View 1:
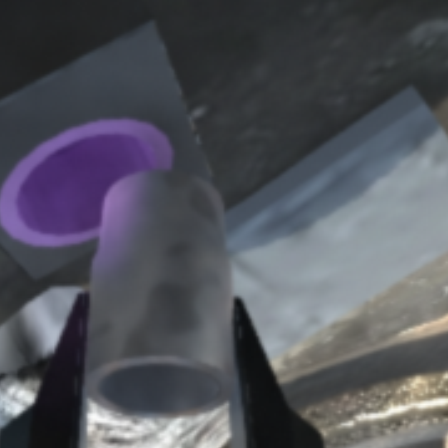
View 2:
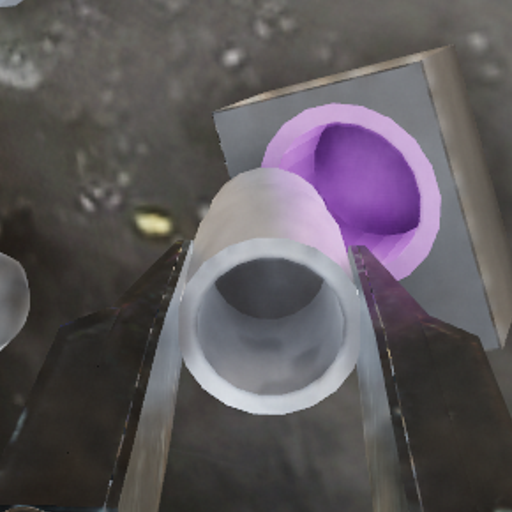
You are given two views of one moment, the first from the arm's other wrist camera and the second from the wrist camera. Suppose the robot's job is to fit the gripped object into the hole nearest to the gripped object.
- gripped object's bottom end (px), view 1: (163, 207)
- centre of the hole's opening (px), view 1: (88, 187)
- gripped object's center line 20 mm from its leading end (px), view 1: (161, 292)
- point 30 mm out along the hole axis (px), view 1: (146, 302)
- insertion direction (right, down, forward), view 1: [-0.44, -0.79, 0.43]
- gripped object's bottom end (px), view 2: (267, 226)
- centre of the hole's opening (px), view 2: (344, 197)
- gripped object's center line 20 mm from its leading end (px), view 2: (268, 269)
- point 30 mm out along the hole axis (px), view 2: (285, 247)
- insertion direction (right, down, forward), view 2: [0.44, -0.12, 0.89]
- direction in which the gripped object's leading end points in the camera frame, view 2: [0.01, -0.14, 0.99]
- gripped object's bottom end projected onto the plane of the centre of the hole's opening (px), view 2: (293, 207)
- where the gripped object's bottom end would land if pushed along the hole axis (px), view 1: (138, 159)
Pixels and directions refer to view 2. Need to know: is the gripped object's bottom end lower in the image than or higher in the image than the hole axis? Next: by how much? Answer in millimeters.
4 mm lower
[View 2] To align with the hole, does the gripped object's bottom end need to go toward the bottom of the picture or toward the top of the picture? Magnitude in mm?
4 mm up
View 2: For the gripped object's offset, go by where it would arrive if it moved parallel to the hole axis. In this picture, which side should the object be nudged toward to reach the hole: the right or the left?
It should be nudged toward the right.
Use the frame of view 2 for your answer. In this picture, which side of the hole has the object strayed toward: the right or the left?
It has strayed toward the left.
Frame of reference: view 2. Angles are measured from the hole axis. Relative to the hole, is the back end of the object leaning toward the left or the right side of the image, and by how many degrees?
Toward the right side, 25 degrees
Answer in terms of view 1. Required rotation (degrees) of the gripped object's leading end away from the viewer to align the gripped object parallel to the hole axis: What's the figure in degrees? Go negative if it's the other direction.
-8
